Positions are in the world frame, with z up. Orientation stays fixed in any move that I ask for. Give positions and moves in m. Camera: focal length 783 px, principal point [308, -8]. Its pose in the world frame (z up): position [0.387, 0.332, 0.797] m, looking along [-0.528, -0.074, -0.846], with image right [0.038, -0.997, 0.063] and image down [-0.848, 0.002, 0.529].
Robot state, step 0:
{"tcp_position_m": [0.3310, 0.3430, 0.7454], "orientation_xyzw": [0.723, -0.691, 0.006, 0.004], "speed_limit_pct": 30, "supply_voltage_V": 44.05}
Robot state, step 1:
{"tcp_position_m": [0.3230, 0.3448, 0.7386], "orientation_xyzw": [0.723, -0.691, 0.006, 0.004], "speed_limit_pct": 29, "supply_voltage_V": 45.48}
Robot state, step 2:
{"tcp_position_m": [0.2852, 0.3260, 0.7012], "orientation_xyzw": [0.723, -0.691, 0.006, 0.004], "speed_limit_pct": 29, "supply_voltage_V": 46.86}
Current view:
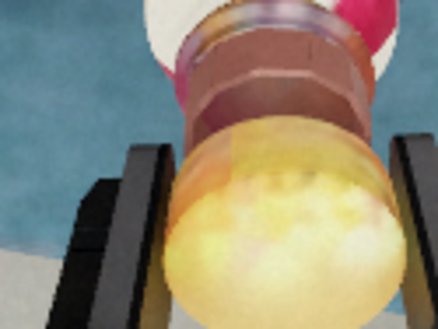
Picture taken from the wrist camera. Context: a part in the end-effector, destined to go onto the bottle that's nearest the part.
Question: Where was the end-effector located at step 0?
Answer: [0.3310, 0.3430, 0.7454]
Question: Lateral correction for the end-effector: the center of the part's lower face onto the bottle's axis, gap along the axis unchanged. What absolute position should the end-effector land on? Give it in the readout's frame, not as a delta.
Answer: [0.2946, 0.3266, 0.7012]
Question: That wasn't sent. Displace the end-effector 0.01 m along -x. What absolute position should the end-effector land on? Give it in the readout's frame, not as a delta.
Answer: [0.2752, 0.3260, 0.7012]
